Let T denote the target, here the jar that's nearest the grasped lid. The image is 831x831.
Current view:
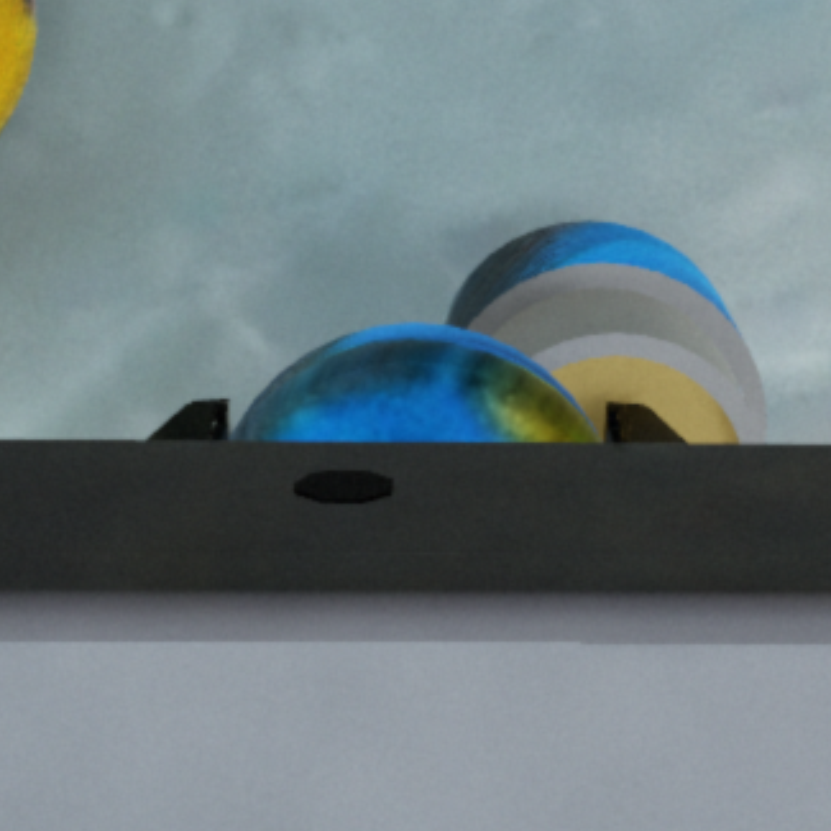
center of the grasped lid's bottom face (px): (414, 525)
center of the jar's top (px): (614, 484)
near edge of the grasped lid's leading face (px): (392, 322)
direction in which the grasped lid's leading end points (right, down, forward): [-0.02, -0.01, 1.00]
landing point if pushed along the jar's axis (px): (416, 482)
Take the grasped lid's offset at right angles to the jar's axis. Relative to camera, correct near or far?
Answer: Far
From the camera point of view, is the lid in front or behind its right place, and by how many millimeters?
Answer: In front, 2.0 mm
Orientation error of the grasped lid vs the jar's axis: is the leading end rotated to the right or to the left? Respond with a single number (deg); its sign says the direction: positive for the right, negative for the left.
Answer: -2
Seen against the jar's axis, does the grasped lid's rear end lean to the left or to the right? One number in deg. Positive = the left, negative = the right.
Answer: -2
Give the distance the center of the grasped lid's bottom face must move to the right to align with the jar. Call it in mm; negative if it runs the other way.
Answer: 17.0
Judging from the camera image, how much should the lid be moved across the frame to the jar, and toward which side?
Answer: 17.0 mm toward the right
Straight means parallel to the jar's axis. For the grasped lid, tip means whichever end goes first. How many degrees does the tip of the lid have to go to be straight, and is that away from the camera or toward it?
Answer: 9°, toward the camera
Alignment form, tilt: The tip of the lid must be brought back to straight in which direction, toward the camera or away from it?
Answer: The tip must be brought back 9° toward the camera.
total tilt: 9°
